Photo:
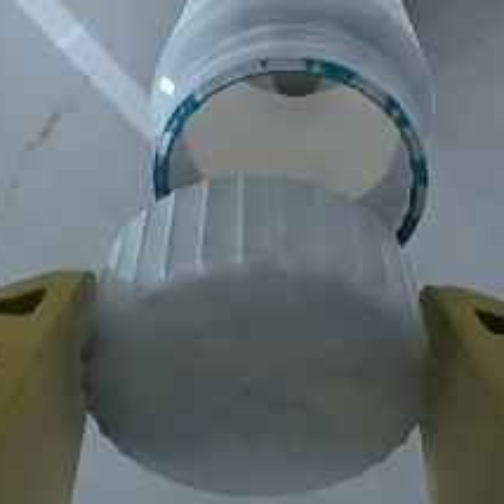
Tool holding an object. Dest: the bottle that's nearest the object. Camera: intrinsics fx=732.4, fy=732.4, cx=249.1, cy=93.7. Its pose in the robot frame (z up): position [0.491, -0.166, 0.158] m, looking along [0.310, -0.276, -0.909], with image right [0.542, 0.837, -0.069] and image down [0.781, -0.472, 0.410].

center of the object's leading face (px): (256, 299)
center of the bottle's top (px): (289, 187)
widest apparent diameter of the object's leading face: 313 px
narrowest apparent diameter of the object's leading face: 231 px
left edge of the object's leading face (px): (99, 294)
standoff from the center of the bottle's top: 2.5 mm
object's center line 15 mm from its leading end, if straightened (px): (248, 385)
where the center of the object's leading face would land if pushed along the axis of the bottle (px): (257, 287)

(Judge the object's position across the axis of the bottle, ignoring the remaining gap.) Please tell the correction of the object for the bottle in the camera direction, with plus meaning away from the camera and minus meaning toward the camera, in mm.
-16.4 mm

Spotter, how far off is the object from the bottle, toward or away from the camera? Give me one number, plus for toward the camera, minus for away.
-16.4 mm

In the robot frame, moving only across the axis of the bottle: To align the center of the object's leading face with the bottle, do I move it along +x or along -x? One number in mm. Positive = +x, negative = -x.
-11.5

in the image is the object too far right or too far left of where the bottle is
too far left

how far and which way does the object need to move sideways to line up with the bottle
3.3 mm right

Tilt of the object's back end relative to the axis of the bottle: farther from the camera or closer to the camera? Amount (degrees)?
farther, 5°

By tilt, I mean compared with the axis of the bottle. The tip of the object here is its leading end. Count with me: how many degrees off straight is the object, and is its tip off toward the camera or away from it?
5 degrees, toward the camera.

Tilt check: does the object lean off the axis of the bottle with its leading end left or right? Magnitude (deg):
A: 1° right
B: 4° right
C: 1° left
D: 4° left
D

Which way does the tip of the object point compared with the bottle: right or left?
Left

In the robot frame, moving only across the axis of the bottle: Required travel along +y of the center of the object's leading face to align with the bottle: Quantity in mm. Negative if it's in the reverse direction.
12.2

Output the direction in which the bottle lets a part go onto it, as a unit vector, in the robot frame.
[0.00, 0.00, -1.00]

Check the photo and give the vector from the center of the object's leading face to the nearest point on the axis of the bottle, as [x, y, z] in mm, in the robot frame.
[-11.5, 12.2, 0.0]

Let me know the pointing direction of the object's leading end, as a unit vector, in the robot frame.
[-0.10, 0.00, -0.99]
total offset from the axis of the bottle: 16.7 mm
